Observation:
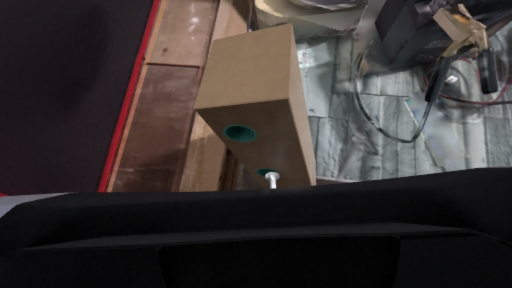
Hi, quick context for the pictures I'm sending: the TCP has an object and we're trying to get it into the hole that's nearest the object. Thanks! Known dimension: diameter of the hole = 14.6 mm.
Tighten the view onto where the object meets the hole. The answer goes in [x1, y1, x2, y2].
[220, 140, 320, 240]
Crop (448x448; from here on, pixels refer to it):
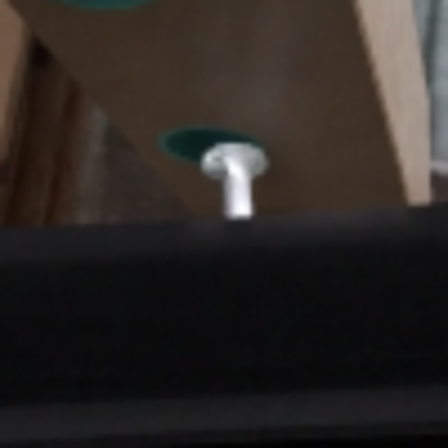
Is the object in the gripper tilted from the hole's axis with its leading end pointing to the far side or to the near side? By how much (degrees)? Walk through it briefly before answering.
If it were straight, the object would be seen about 70° from end-on
It's seen about 62° from end-on
Its rear end leans 70 - 62 = 8° to the near side, so its leading end points to the far side
So: 8° to the far side
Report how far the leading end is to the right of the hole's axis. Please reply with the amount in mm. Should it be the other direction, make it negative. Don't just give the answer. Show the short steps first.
Leading end at (233, 158), hole at (211, 147)
Gap along the axis ≈ 1.9 mm
Pushed straight in, it lands at (234, 147)
Its miss has a component of 23.4 px right
Scale that way ≈ 6.27 px/mm
Offset = 23.4 / 6.27 = 3.7 mm
So: 3.7
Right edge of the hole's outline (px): (257, 151)
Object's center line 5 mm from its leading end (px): (235, 187)
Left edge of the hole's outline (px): (164, 143)
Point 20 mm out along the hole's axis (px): (200, 271)
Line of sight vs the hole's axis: 70°
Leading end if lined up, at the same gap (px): (210, 158)
